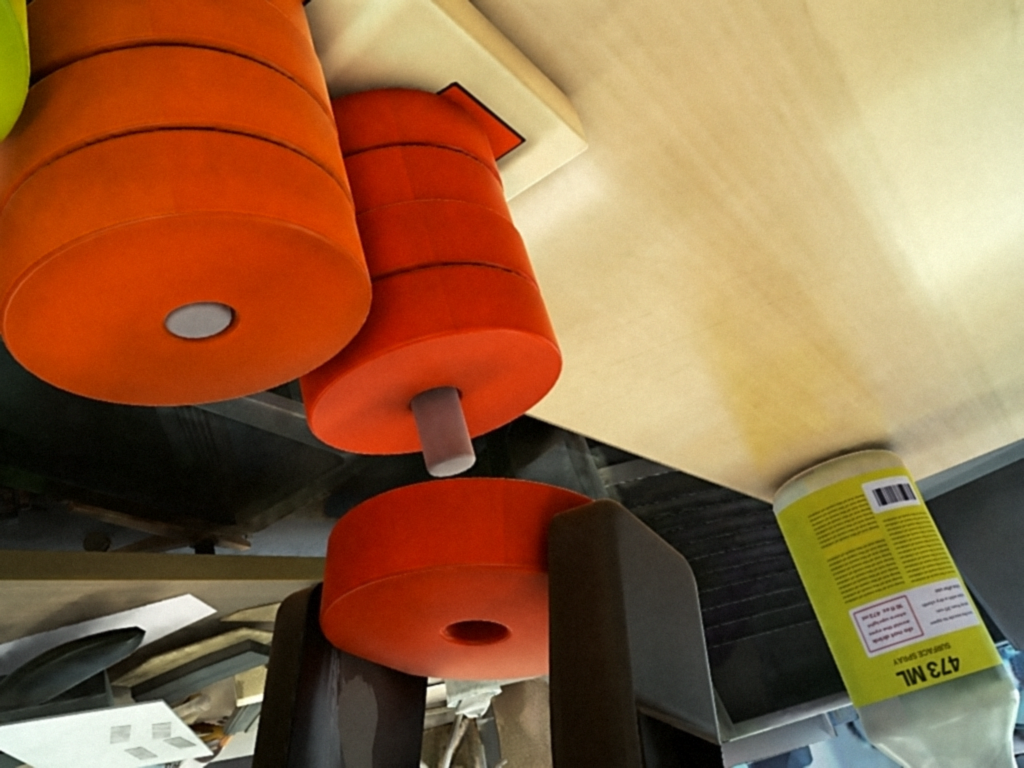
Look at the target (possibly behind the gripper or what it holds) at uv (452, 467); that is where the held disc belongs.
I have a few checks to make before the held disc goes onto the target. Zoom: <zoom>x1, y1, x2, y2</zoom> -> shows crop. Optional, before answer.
<zoom>140, 240, 630, 730</zoom>
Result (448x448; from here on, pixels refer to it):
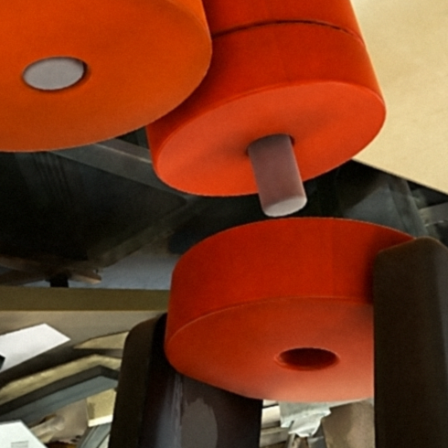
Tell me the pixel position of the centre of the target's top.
[285, 208]
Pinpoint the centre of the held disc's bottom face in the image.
[312, 283]
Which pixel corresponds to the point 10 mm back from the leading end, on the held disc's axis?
[311, 356]
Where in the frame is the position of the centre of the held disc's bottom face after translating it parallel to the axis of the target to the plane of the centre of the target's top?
[285, 185]
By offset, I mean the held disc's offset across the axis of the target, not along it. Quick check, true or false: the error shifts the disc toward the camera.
True
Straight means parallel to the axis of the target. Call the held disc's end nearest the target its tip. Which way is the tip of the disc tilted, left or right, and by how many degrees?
Right, 14 degrees
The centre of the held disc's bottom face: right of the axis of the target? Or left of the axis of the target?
right
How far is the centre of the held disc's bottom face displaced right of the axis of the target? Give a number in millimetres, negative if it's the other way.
0.9
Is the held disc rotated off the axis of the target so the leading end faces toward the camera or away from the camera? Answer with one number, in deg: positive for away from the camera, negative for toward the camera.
11
